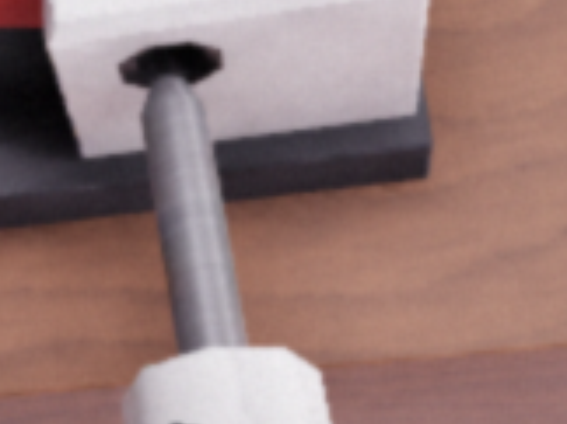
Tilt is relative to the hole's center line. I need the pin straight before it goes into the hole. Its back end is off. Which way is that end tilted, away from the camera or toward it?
Toward the camera.

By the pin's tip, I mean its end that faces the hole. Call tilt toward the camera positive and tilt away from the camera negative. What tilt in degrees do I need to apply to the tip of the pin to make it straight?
+6°

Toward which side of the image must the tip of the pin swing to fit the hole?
Right

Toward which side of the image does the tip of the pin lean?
Left
